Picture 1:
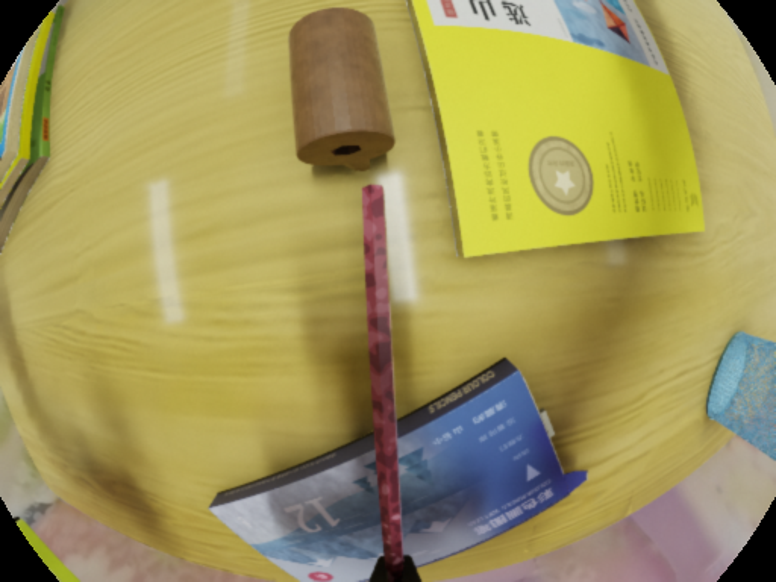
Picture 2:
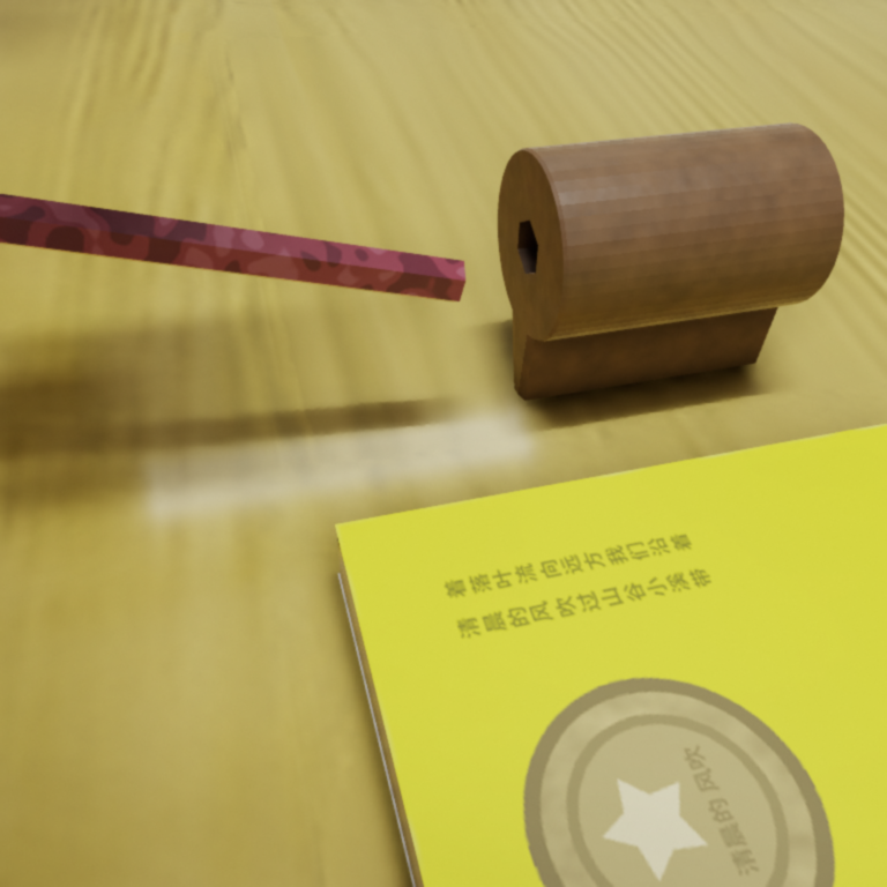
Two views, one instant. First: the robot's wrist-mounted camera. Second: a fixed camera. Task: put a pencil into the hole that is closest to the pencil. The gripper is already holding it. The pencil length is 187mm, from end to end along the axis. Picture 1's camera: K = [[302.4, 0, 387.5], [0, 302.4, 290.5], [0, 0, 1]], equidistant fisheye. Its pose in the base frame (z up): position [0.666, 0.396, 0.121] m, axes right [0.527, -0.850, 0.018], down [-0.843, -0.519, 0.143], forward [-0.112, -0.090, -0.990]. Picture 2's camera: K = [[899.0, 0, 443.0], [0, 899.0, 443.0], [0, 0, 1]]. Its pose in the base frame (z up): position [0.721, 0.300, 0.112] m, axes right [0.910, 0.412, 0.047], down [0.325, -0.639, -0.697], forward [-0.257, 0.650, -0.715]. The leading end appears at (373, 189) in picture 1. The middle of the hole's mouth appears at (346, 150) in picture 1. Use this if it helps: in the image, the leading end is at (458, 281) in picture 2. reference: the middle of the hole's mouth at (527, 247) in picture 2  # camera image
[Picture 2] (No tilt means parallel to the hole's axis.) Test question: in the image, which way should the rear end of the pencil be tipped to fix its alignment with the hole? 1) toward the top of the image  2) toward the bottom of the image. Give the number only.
2

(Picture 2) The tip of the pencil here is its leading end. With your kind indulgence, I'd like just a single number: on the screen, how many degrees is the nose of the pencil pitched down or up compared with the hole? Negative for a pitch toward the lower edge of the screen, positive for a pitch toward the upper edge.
-14°

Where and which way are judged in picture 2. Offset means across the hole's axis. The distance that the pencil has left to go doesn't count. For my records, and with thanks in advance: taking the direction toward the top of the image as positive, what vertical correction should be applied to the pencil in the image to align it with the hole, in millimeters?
+4.0 mm

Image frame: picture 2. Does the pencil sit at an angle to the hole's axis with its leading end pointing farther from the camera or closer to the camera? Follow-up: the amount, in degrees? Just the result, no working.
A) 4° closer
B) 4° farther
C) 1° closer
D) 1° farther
B

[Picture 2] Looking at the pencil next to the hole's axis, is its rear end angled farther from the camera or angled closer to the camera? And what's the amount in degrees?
4° closer

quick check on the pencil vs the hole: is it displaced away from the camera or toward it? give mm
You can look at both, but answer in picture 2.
toward the camera, 5.1 mm

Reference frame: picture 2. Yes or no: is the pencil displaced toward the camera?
Yes
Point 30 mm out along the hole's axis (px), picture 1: (359, 244)
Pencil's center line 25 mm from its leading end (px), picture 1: (377, 269)
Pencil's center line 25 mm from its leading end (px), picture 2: (298, 259)
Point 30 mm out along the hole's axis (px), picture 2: (347, 269)
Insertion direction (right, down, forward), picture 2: [0.96, -0.16, 0.22]
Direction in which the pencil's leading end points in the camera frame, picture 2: [0.94, 0.07, 0.32]
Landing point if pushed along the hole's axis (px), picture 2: (540, 271)
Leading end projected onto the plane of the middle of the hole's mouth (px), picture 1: (367, 147)
